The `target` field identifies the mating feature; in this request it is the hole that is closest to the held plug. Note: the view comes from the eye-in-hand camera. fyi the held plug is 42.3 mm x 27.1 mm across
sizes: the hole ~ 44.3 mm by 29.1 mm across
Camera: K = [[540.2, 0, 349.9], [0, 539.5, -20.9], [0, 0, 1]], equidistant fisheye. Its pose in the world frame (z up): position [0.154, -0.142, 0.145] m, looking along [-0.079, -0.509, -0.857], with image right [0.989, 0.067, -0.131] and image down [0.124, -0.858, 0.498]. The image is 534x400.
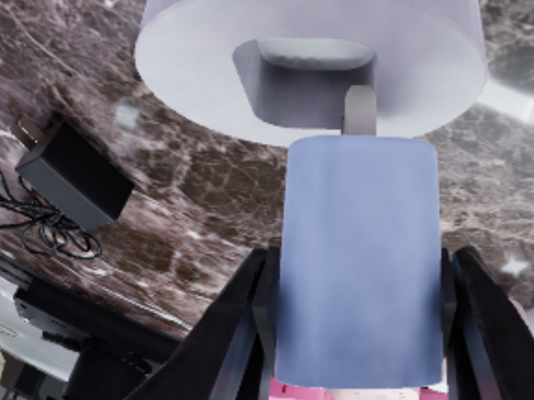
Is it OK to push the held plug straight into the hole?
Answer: Not yet. Turn the held plug 5° anticlockwise, as seen from its back end. Shift the held plug 10 mm to the left. Then push it straight in.
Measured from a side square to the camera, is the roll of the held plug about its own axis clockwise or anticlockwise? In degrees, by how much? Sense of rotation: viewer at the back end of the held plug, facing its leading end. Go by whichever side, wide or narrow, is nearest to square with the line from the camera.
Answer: clockwise, 5°
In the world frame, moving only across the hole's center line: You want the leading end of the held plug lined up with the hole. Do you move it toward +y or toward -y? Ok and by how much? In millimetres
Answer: 0 mm
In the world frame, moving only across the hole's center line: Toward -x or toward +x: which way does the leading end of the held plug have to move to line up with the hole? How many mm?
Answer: -x, 10 mm
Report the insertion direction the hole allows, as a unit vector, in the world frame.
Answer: [-0.13, 0.37, -0.92]
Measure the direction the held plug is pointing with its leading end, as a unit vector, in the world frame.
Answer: [-0.13, 0.39, -0.91]
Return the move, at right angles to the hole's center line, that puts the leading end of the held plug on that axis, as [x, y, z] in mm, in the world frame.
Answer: [-10.4, -0.4, 1.4]
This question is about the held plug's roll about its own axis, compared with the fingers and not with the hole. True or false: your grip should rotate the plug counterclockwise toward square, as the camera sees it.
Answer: True
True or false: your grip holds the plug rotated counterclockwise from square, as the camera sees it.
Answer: False
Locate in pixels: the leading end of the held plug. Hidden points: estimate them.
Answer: (357, 98)
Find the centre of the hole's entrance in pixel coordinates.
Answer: (309, 91)
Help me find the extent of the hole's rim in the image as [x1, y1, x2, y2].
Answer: [232, 38, 379, 129]
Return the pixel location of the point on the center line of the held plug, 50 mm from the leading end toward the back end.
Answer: (353, 336)
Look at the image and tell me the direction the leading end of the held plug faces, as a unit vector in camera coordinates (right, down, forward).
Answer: [0.02, -0.80, 0.59]
